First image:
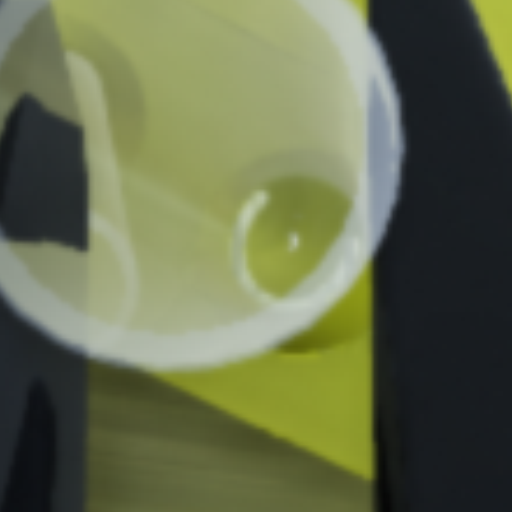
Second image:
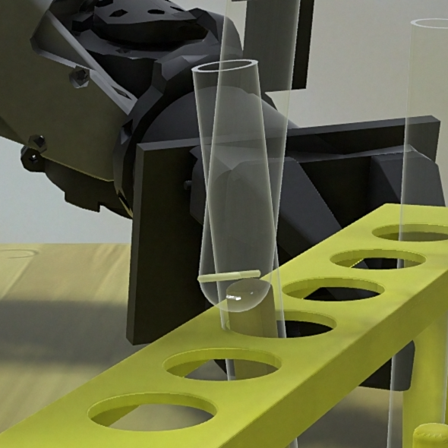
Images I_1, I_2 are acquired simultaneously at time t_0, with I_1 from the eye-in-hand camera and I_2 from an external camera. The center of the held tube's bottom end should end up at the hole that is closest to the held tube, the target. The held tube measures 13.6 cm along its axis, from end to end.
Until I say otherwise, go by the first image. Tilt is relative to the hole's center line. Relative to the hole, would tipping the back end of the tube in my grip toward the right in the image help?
Yes

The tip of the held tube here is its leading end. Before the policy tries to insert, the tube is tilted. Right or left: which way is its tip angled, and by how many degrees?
Right, 8 degrees

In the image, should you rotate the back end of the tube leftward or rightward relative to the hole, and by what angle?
Rightward, 8°

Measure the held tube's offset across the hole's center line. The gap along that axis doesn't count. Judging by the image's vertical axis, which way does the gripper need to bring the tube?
Down

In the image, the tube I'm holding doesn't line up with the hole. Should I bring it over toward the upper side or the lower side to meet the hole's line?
lower

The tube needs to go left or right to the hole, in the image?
Right

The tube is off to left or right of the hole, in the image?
Left

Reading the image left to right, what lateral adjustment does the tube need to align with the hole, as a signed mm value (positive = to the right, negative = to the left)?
+2 mm

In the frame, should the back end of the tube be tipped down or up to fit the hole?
down

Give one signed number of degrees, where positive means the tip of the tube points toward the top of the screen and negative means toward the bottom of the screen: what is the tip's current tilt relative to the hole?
-7
